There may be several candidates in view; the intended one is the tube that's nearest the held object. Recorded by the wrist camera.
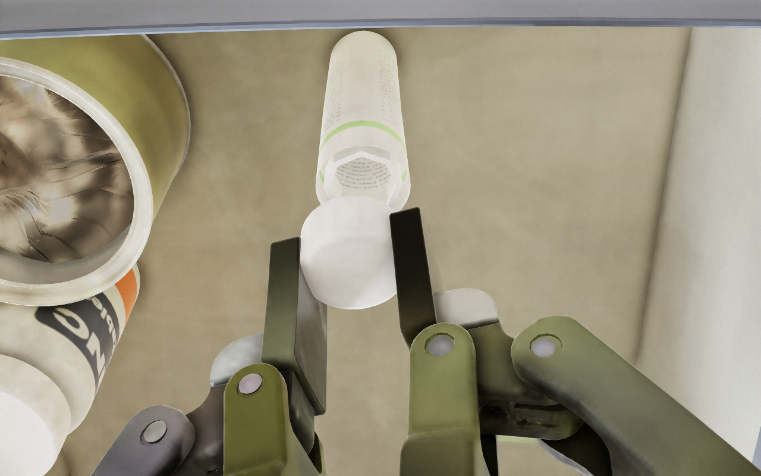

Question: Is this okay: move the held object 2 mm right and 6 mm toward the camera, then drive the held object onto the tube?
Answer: Not yet. Tilt the held object's tail end 2 degrees left and 5 degrees toward the camera, pivoting on its leading end. Then make that move, and guide it straight on.
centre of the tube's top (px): [363, 187]
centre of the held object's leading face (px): [353, 236]
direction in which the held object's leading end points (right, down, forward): [-0.05, -0.59, 0.80]
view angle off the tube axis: 28 degrees
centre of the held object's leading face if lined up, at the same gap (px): [362, 216]
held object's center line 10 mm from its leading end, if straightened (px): [352, 259]
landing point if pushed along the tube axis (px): [354, 205]
